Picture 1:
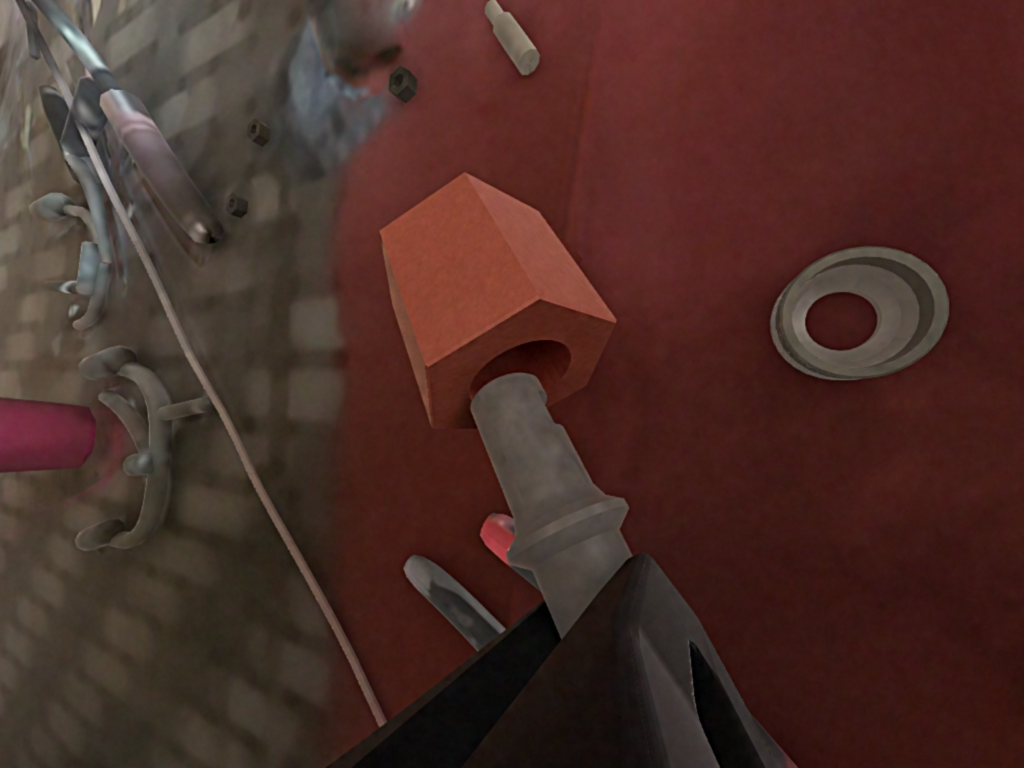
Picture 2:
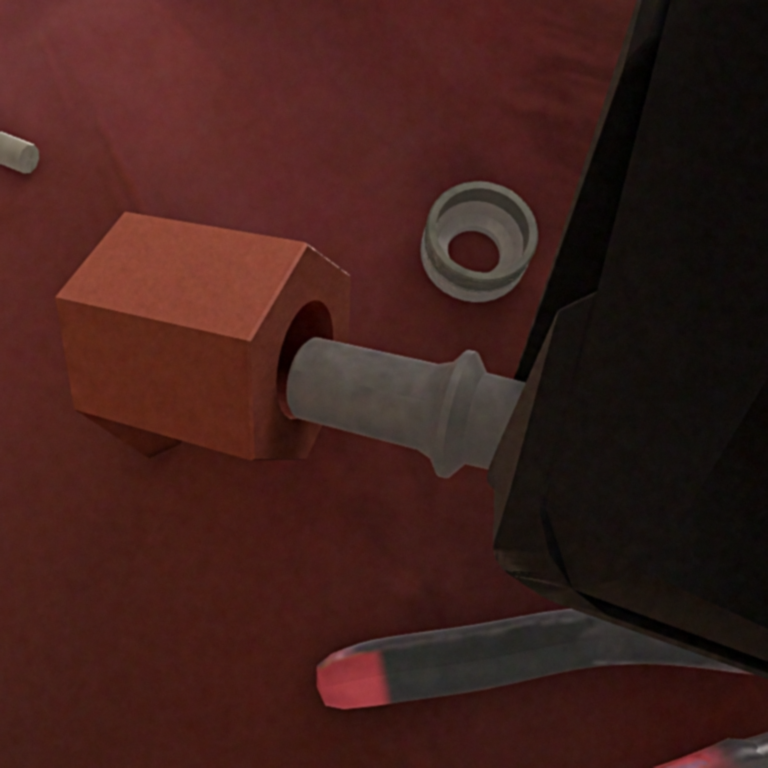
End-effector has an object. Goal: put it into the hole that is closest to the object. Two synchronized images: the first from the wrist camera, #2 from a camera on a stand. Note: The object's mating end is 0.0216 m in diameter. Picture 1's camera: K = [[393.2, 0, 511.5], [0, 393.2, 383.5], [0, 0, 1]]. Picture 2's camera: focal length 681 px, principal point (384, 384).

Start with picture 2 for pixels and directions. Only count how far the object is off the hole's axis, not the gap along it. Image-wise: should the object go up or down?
Up

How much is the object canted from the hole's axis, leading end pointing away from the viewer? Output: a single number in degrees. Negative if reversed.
-1

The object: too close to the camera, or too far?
Too close

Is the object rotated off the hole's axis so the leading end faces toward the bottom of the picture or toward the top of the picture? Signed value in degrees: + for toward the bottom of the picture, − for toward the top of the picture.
0
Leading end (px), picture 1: (504, 393)
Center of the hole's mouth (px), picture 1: (521, 377)
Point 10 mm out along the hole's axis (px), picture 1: (539, 414)
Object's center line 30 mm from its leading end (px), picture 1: (563, 523)
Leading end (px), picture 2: (304, 377)
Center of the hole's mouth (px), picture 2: (306, 360)
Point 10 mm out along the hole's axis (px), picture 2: (351, 370)
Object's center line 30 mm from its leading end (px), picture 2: (449, 412)
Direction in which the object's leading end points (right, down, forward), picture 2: [-0.93, -0.22, 0.30]
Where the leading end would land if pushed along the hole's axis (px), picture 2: (295, 375)
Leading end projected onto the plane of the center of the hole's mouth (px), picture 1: (500, 386)

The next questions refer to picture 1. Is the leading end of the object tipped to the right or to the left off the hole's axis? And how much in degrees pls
0 deg
